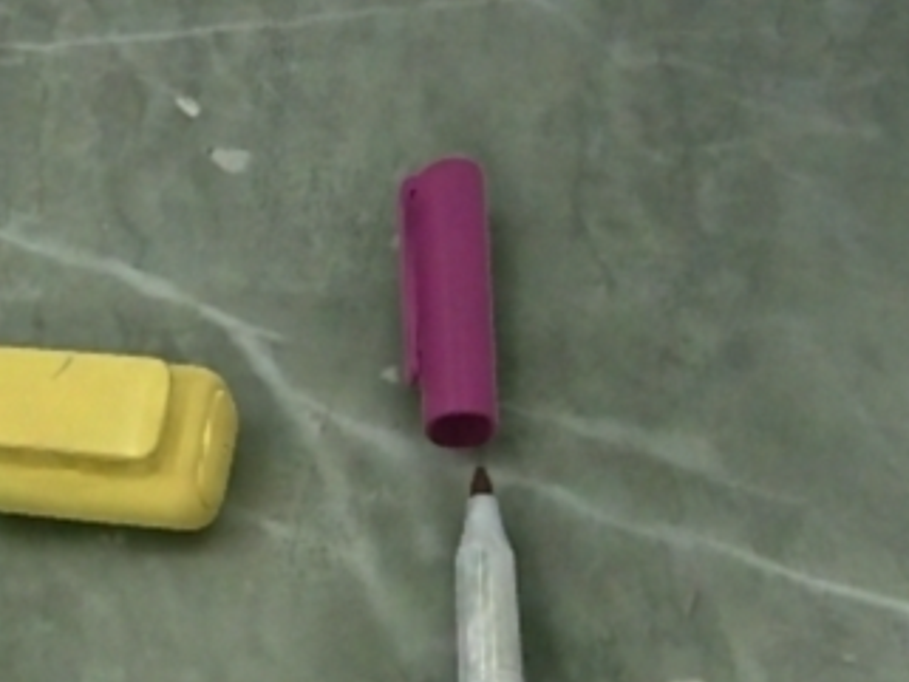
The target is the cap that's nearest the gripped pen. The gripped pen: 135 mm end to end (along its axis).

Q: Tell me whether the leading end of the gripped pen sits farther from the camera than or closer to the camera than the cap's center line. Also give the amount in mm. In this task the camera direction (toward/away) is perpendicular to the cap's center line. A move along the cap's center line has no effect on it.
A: 4.5 mm closer
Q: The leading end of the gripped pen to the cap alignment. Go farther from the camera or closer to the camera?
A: Farther
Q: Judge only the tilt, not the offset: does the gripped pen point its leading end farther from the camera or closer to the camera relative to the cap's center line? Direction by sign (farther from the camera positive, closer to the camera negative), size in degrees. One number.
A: +4
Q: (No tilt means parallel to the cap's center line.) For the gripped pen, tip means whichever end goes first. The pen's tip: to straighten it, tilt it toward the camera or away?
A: Toward, by 4°.
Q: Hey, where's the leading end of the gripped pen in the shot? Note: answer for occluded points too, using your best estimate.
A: (480, 466)
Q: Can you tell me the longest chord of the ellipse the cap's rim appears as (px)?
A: 63
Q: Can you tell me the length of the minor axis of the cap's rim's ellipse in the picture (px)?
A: 34
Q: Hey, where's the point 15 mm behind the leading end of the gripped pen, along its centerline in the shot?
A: (484, 564)
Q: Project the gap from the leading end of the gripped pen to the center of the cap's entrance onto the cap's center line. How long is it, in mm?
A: 8.2 mm
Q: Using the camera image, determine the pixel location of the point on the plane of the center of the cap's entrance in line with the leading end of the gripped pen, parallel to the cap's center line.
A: (477, 413)
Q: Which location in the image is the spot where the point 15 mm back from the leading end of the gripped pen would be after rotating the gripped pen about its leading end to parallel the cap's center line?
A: (486, 567)
